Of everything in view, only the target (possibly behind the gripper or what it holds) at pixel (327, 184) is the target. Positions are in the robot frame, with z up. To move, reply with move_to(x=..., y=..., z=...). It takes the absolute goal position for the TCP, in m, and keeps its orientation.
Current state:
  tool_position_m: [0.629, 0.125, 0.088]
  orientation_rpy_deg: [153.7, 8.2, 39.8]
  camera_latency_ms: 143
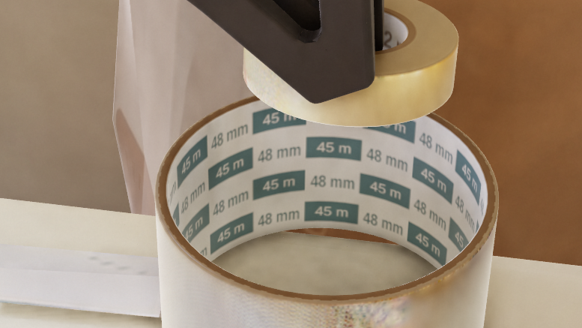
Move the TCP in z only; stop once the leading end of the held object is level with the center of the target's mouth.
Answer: move_to(x=0.629, y=0.125, z=0.057)
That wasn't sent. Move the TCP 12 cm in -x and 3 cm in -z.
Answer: move_to(x=0.509, y=0.125, z=0.058)
